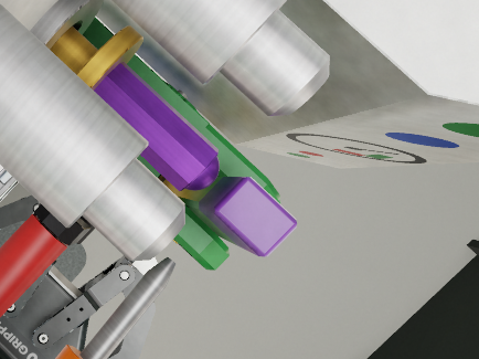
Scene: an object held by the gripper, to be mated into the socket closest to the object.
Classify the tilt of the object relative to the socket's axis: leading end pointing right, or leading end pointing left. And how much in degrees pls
5 deg left
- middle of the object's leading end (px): [171, 260]
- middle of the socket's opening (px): [174, 239]
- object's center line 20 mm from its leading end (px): [121, 321]
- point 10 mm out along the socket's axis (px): [148, 267]
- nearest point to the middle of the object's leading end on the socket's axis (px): [163, 251]
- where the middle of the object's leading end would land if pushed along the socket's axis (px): [183, 247]
